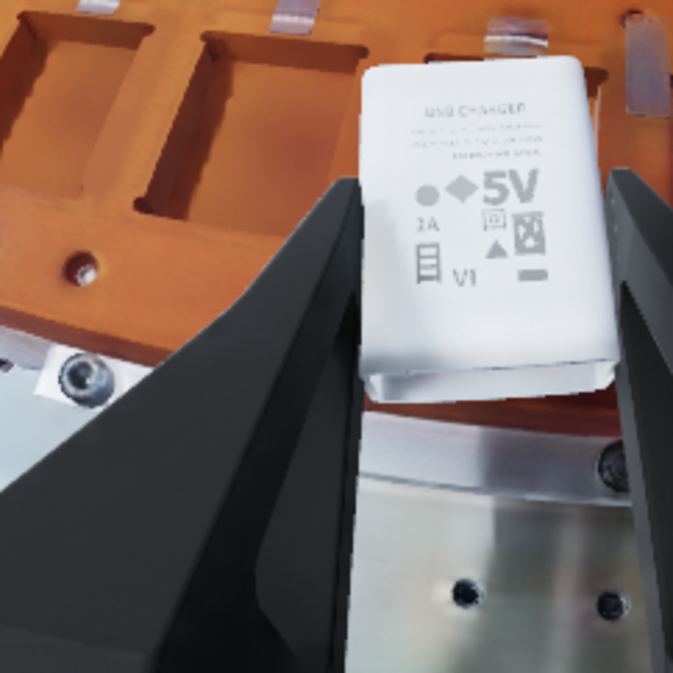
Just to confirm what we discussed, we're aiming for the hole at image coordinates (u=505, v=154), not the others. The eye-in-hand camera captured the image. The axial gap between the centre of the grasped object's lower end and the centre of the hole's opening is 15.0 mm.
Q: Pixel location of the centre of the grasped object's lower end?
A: (480, 256)
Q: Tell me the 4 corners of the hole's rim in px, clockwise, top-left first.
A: (425, 50), (608, 67), (600, 276), (383, 253)
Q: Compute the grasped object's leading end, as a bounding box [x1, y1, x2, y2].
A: [376, 123, 599, 403]
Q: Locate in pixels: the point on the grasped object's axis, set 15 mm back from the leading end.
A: (481, 222)
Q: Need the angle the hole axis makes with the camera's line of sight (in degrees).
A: 33
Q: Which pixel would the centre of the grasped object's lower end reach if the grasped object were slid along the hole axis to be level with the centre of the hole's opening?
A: (479, 294)
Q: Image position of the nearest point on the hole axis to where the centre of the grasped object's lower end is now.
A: (507, 108)
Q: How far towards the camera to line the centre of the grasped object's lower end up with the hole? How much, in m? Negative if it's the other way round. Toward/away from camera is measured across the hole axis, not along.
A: -0.0292
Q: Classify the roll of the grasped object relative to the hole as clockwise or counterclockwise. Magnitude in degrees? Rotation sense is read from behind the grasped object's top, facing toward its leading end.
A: 10° counterclockwise
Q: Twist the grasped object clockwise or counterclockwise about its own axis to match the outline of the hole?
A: clockwise
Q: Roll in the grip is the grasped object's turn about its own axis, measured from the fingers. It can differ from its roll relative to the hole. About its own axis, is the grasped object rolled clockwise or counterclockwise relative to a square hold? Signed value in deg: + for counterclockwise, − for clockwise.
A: 2
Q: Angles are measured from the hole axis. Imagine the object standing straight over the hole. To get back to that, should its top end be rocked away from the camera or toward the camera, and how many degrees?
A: Away from the camera, 7 degrees.
